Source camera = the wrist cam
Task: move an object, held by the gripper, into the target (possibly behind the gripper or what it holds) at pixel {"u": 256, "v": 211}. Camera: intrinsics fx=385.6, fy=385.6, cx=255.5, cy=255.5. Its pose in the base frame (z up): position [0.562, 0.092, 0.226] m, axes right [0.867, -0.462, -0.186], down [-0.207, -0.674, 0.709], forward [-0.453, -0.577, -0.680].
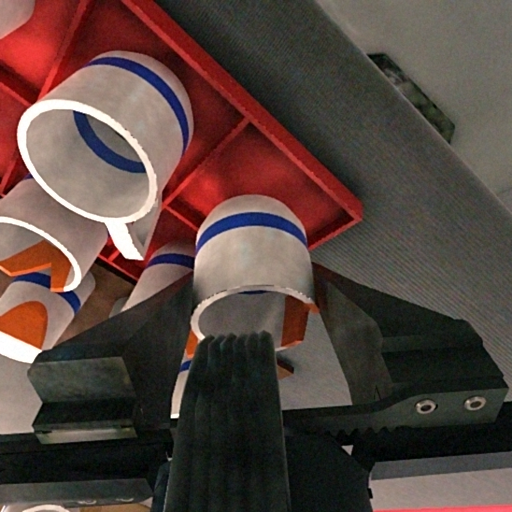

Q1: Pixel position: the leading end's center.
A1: (250, 229)
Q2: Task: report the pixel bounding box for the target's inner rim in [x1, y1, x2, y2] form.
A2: [166, 120, 355, 275]
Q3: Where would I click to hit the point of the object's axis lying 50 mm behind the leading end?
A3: (255, 308)
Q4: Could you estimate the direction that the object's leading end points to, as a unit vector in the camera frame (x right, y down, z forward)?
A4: [-0.05, -0.75, 0.66]
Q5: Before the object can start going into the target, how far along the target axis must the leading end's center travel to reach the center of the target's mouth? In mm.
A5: 14.4 mm
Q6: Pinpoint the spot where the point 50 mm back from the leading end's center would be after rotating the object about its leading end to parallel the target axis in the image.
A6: (228, 304)
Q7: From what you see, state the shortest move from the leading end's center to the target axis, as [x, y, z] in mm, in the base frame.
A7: [0.8, 0.1, 0.0]
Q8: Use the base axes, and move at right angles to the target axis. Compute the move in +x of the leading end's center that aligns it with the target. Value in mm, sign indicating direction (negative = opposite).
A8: 0.8
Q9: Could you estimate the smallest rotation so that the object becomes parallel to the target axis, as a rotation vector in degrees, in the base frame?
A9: [-9, -11, 0]
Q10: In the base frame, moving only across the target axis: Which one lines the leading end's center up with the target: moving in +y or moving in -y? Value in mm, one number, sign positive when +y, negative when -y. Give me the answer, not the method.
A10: 0.1
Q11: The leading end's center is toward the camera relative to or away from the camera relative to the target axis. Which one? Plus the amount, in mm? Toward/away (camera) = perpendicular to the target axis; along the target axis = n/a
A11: Away, 0.6 mm
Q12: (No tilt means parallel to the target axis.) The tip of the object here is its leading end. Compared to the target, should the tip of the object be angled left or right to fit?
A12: Right.
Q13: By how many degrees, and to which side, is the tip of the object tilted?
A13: 13.7° to the left
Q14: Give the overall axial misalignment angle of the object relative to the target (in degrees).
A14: 13.7 deg
